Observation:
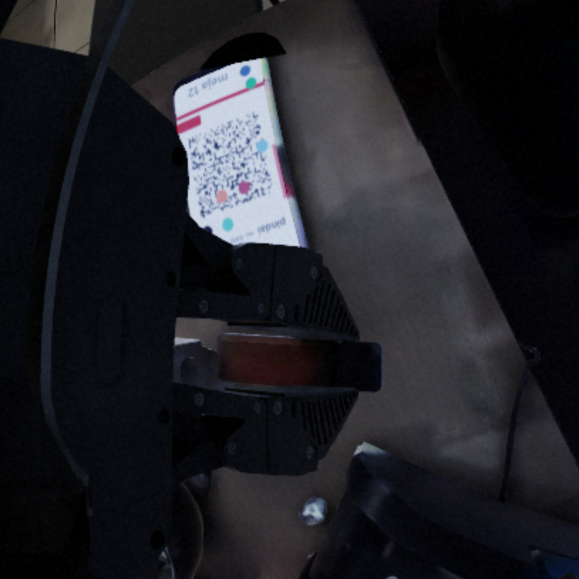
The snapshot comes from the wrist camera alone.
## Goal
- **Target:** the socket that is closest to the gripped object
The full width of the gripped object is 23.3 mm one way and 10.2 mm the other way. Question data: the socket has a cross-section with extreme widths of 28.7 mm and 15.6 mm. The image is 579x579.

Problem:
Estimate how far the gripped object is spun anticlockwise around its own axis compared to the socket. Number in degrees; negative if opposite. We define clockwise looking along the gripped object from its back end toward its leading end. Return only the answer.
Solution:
-1
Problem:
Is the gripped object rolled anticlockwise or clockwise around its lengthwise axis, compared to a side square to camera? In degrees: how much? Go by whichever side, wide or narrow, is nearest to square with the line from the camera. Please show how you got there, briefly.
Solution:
Across its leading end, its midline runs from (219, 333) to (220, 379)
Square to the camera, that would run from (221, 333) to (219, 379)
So it's rolled about 8° anticlockwise
Final answer: anticlockwise, 8 deg
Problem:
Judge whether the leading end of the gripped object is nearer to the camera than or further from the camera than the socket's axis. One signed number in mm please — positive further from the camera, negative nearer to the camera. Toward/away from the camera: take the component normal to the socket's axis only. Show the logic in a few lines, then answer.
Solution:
Leading end at (220, 356), socket at (189, 389)
Gap along the axis ≈ 6.2 mm
Pushed straight in, it lands at (209, 355)
Its miss has a component of 17.4 px further from the camera
Scale that way ≈ 0.96 px/mm
Offset = 17.4 / 0.96 = 18.1 mm
Final answer: 18.1
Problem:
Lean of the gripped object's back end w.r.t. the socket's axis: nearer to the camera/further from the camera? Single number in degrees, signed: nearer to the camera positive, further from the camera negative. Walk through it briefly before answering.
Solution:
If it were straight, the gripped object would be seen about 64° from end-on
It's seen about 61° from end-on
Its back end leans 64 - 61 = 3° nearer to the camera, so its leading end points further from the camera
Final answer: 3
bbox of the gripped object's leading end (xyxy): [215, 333, 224, 380]
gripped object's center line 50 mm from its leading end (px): (314, 363)
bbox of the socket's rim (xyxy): [180, 357, 198, 421]
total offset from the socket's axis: 24.7 mm
